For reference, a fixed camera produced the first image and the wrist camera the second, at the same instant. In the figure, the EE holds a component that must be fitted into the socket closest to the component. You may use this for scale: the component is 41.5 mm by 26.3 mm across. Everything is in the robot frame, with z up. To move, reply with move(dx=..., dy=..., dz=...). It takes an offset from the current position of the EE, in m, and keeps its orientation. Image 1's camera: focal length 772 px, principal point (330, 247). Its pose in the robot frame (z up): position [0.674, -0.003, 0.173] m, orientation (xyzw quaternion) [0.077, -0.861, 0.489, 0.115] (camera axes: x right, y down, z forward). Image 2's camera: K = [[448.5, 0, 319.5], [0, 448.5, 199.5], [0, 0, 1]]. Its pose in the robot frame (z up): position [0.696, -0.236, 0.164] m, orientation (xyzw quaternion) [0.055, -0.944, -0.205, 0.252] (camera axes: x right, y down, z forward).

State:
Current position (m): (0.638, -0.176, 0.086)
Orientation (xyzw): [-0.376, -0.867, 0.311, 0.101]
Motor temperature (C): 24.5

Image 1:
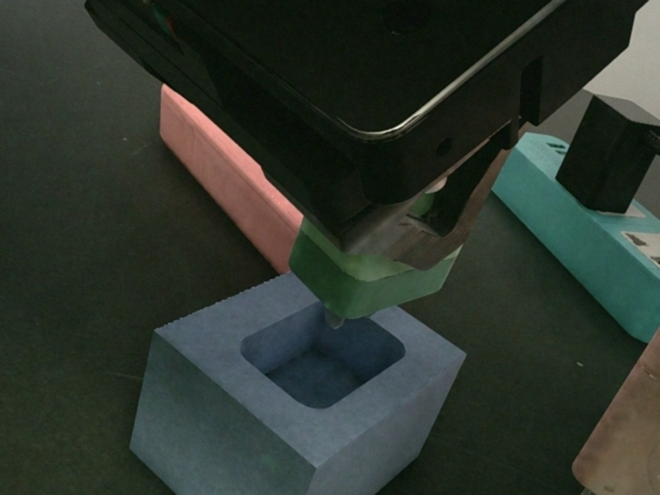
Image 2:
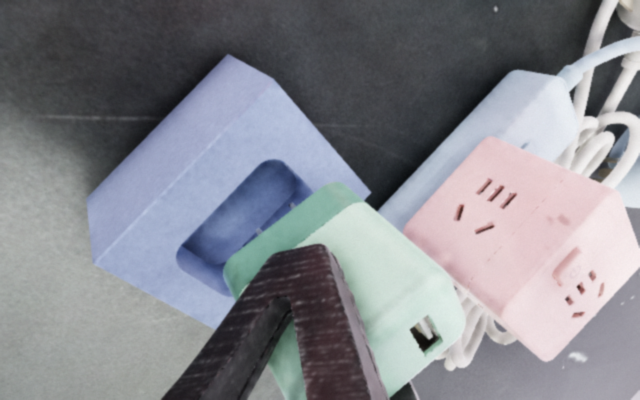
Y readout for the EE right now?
-0.176
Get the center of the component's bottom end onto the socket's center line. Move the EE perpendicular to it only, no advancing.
move(dx=0.004, dy=0.007, dz=0.000)
